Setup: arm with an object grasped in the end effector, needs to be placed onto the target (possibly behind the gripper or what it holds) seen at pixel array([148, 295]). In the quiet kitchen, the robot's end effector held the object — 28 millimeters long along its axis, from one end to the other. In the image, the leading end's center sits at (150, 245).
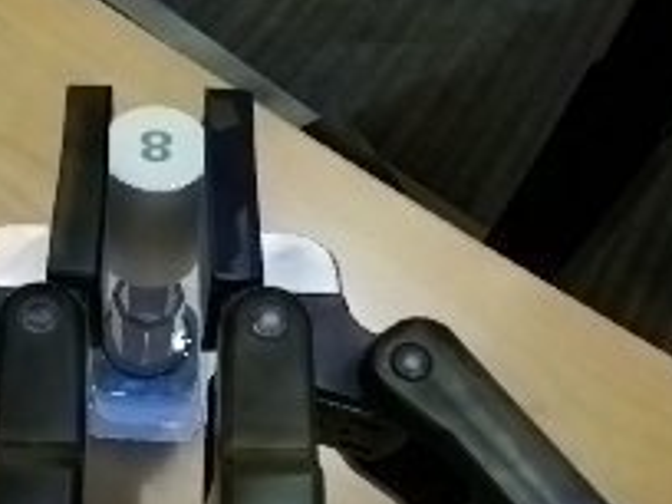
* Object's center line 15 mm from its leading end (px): (153, 194)
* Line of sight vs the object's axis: 33.4 degrees
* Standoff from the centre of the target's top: 17.4 mm
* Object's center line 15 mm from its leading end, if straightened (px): (152, 207)
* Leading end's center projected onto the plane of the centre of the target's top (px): (147, 282)
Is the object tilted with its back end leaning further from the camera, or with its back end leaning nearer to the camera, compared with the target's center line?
Further
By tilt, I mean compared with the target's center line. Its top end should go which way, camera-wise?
Toward the camera.
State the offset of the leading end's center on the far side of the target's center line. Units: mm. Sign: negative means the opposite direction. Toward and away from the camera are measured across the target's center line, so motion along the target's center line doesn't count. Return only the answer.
2.7
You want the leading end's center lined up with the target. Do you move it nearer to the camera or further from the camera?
Nearer
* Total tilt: 9.6 degrees
